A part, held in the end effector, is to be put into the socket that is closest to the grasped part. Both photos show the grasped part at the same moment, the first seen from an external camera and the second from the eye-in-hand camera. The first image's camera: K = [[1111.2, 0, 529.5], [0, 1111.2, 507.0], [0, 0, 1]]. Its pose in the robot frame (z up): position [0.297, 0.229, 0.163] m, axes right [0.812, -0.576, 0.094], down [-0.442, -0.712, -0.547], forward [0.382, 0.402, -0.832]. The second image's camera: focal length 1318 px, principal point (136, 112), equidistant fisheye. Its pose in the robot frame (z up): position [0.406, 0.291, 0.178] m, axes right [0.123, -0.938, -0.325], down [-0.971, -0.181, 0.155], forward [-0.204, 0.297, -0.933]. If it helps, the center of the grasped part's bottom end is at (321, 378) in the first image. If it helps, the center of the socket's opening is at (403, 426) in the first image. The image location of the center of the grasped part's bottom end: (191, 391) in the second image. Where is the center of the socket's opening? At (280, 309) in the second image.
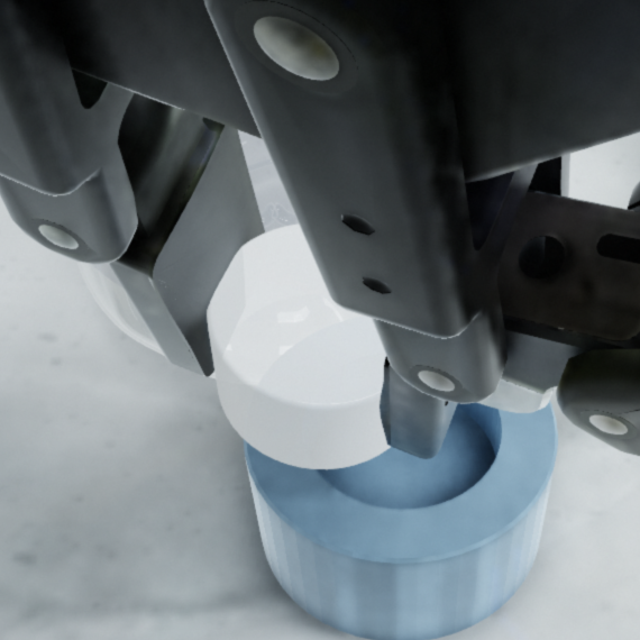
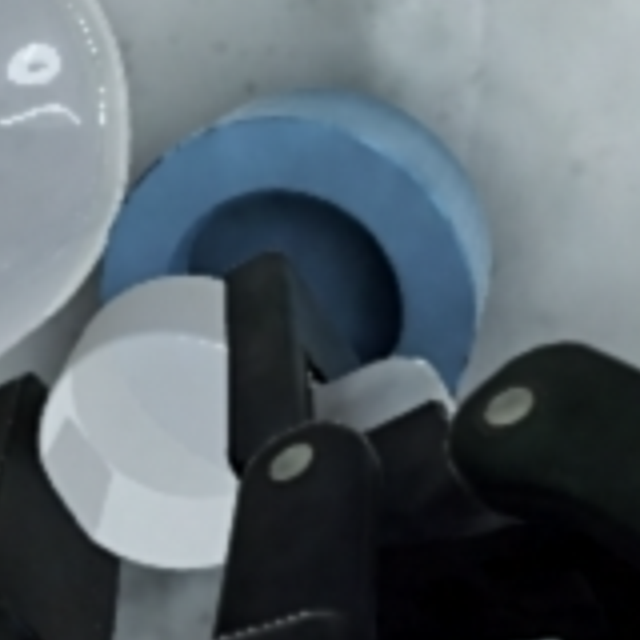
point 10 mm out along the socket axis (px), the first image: (403, 384)
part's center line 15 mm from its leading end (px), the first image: (322, 321)
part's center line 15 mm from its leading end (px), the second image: (174, 445)
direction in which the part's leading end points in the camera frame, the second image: [0.16, -0.20, 0.97]
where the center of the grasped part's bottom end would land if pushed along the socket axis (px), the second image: (212, 365)
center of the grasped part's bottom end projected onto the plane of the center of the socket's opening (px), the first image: (325, 418)
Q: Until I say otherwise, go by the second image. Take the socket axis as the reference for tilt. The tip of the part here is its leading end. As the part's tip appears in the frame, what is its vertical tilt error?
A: Tip tilted up
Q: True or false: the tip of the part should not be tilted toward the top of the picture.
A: True
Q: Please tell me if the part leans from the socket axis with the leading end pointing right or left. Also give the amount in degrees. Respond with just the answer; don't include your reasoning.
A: left, 10°
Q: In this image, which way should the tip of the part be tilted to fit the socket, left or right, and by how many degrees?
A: Right, 10 degrees
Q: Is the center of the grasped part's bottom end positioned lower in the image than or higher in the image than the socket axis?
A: lower
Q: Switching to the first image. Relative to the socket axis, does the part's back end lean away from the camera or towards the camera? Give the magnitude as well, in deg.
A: towards, 9°
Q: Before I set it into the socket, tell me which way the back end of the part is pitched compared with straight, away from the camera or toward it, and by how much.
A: Toward the camera by 9°
